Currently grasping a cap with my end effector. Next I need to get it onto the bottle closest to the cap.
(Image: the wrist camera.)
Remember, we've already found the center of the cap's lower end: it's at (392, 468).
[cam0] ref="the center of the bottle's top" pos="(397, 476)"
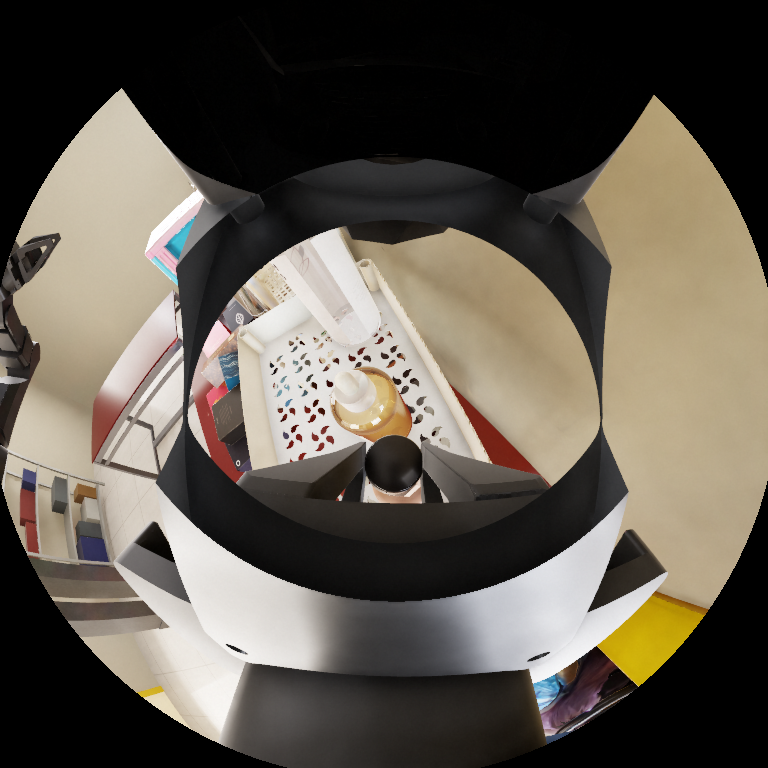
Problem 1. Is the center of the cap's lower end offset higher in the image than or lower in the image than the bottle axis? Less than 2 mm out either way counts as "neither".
higher
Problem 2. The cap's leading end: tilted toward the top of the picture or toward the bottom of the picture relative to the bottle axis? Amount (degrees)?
0°
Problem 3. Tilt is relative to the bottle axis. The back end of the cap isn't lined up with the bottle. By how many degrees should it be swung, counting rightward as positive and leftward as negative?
-13°
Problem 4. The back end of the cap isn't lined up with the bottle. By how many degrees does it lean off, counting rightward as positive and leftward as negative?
+13°
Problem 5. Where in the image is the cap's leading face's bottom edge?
(392, 494)
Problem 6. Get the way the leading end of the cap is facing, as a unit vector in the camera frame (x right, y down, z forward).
[0.03, 0.41, 0.91]
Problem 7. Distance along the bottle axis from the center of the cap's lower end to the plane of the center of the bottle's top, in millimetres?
Hard to tell from nearly end-on: roughly 0 to 12 mm. A side view would help.
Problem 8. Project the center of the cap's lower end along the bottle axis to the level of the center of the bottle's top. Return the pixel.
(393, 469)
